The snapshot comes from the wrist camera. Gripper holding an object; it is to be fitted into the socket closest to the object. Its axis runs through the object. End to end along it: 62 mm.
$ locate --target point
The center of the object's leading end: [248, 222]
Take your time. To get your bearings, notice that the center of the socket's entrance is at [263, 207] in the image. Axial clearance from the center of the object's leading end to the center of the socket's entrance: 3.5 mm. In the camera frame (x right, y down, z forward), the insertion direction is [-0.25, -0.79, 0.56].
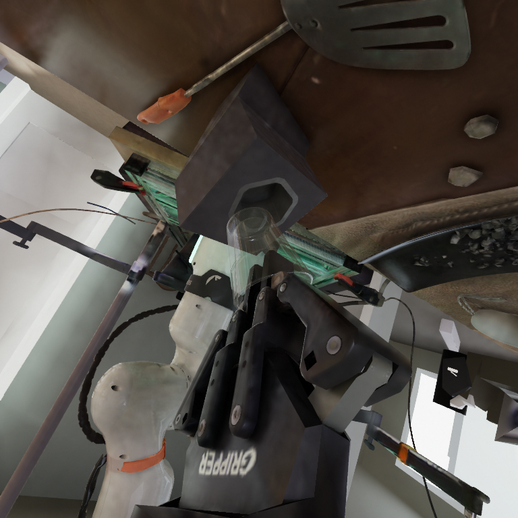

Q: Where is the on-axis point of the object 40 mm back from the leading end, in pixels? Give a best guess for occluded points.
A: [264, 265]
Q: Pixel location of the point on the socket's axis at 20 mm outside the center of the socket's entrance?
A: [271, 226]
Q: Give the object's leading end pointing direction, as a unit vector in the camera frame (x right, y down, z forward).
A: [-0.29, -0.82, 0.50]
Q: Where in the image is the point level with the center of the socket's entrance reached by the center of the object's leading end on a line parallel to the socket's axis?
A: [247, 219]
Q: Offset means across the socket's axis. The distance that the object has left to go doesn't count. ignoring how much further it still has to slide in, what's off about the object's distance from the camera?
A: it's too far
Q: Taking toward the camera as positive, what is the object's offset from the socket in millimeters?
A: -6 mm
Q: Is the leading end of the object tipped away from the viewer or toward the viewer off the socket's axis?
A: toward
